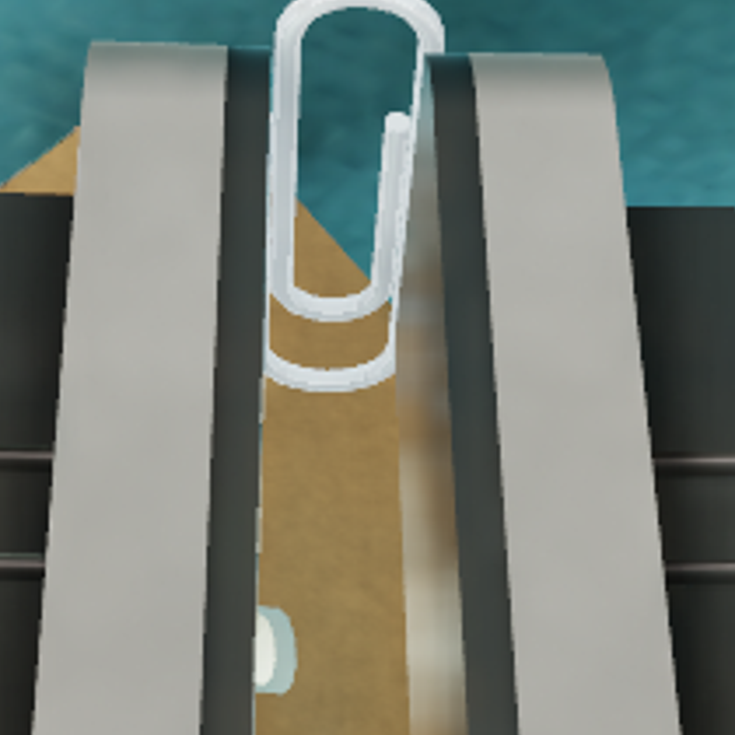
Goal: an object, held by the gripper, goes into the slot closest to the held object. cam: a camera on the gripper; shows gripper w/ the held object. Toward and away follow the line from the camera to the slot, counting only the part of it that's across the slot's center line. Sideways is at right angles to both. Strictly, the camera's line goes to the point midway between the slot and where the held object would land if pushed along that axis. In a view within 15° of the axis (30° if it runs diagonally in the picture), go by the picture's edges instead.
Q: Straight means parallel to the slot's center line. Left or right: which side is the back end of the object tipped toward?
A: Left
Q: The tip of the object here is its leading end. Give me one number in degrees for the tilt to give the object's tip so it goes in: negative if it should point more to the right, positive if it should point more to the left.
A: +15°
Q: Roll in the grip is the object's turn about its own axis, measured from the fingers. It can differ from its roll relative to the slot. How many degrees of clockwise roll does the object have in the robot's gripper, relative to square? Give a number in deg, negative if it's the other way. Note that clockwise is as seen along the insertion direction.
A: 1
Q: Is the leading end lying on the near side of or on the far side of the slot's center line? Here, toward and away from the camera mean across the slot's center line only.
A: Far side
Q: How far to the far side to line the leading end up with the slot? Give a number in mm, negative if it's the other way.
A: -1.7
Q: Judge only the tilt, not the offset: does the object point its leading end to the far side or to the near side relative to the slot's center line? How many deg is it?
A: 9° to the far side
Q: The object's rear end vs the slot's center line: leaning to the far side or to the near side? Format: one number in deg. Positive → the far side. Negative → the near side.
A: -9
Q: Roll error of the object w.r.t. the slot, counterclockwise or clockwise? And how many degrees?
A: 4° clockwise
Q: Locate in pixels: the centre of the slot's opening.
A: (181, 641)
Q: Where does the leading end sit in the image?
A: (325, 386)
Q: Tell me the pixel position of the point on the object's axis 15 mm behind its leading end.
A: (337, 195)
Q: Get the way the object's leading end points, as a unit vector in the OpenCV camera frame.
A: [-0.08, 0.56, 0.83]
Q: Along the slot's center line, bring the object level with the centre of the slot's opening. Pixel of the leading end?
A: (182, 608)
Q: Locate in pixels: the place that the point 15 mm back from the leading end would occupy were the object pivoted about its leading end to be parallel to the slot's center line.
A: (444, 202)
